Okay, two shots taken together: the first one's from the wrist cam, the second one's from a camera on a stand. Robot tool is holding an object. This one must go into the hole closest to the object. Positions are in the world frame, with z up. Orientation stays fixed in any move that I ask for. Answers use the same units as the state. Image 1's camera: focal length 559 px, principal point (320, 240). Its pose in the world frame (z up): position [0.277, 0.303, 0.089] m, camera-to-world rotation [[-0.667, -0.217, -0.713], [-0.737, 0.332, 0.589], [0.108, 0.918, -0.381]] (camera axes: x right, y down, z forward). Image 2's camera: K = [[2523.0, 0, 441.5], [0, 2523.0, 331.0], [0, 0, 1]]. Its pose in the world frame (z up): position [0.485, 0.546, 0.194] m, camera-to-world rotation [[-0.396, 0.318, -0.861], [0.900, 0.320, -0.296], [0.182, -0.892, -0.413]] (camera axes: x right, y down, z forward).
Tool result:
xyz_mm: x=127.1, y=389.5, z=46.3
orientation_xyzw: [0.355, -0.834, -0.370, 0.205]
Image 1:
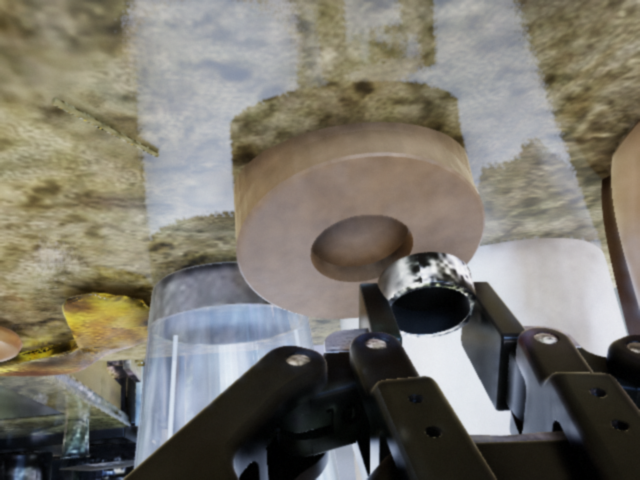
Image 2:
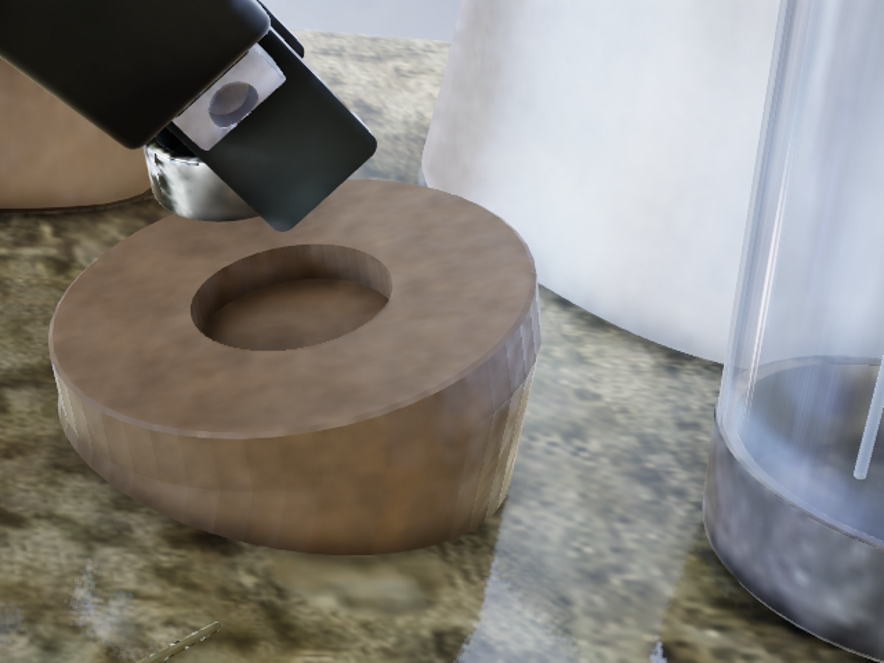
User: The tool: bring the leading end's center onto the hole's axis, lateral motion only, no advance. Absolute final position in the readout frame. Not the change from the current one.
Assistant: x=137.2, y=402.2, z=46.8
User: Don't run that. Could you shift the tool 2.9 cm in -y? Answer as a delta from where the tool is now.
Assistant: x=0.0, y=-29.0, z=0.0
